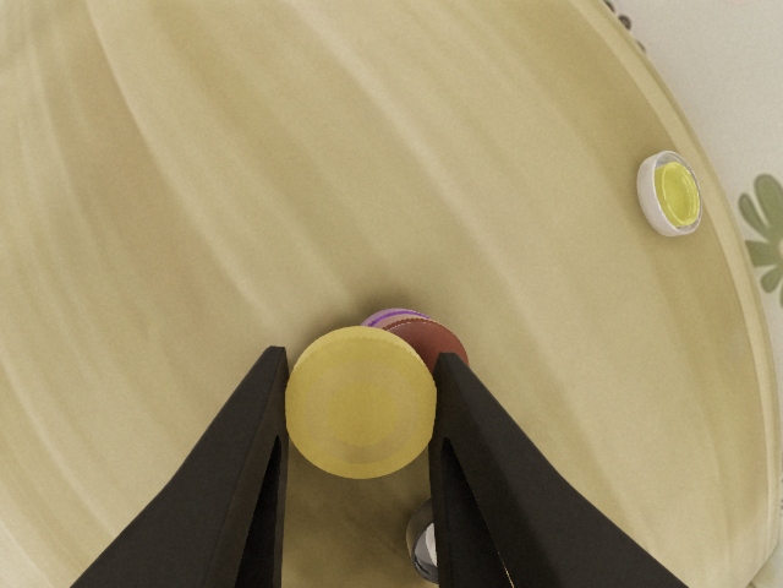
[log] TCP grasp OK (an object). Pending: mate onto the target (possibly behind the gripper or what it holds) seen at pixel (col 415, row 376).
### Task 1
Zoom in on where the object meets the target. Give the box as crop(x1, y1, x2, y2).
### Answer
crop(150, 238, 500, 588)
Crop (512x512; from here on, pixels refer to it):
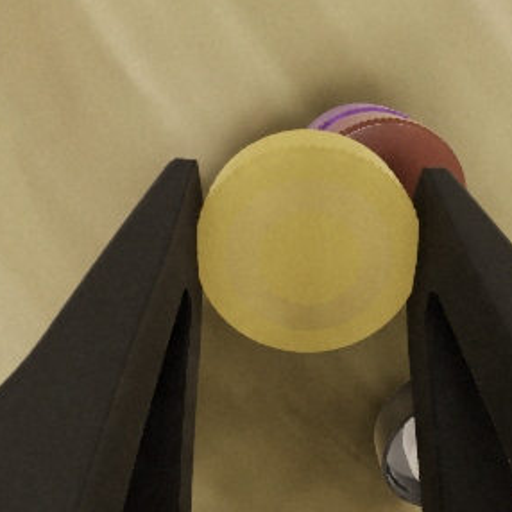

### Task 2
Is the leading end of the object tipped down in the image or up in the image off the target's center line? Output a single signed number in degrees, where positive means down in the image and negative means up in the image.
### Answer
-6.0

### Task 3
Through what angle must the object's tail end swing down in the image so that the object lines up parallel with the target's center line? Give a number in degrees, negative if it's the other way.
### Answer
-6.0

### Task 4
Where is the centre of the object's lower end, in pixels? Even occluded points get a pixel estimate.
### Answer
(306,229)

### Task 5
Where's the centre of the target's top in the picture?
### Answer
(387,202)

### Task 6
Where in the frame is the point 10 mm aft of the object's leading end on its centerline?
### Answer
(309,259)

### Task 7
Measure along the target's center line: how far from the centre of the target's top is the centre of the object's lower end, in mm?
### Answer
14.1 mm

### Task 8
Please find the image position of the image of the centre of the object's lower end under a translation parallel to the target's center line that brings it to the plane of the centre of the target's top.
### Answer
(302,207)
